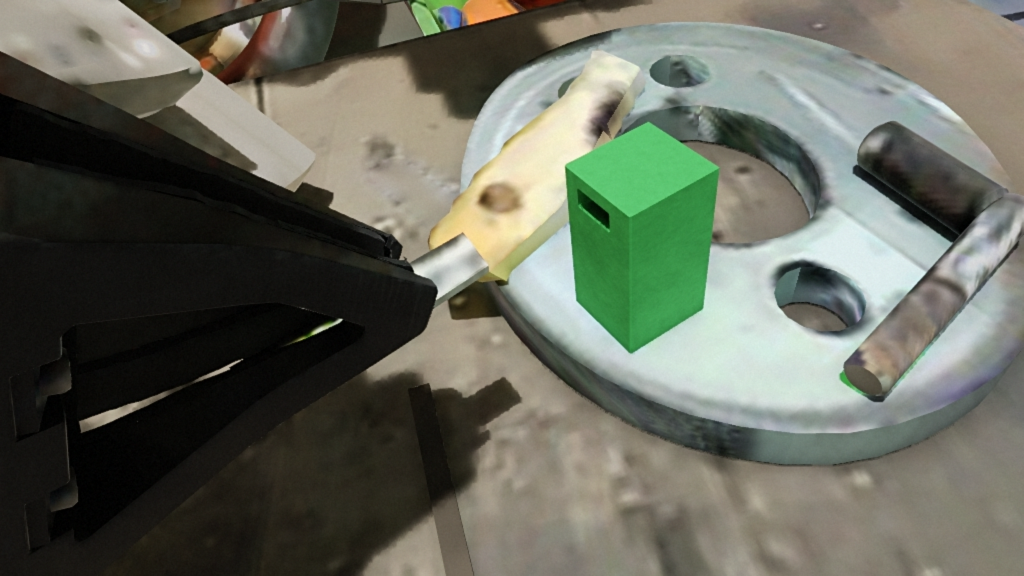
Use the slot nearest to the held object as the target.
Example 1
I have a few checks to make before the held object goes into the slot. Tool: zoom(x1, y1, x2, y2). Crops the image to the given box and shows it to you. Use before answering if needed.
zoom(390, 40, 680, 330)
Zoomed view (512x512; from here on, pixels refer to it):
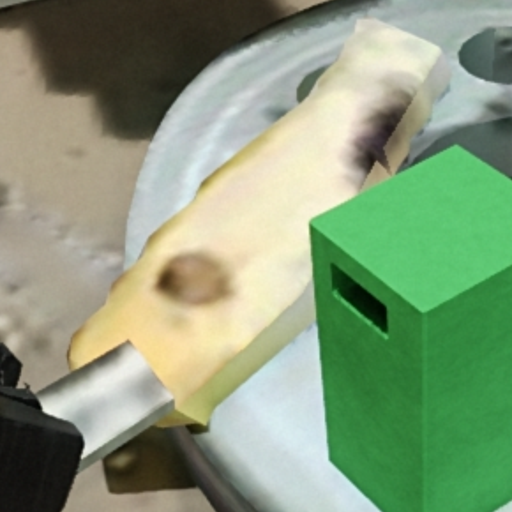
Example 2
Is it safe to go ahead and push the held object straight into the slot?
Not yet. Tilt the held object's tail end 4° up in the image and 4° closer to the camera, pivoting on its leading end. Roll it 20° counterclockwise, as seen from its tail end. Move the held object 4 mm down in the image and 5 mm farther from the camera. Then slide it straight in.
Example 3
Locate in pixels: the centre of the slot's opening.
(358, 300)
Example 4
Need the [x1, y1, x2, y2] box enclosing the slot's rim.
[330, 260, 388, 341]
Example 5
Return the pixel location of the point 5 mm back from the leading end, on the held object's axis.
(116, 395)
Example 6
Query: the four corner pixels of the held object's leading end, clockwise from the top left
(129, 336), (174, 396), (175, 410), (131, 351)
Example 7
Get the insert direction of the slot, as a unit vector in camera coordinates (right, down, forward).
[0.84, -0.46, 0.29]
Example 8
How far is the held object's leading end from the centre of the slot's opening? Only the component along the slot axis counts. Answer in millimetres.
30 mm
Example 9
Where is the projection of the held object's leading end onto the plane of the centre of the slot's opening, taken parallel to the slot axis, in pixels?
(359, 264)
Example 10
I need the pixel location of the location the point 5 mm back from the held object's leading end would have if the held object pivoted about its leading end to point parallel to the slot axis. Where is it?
(115, 393)
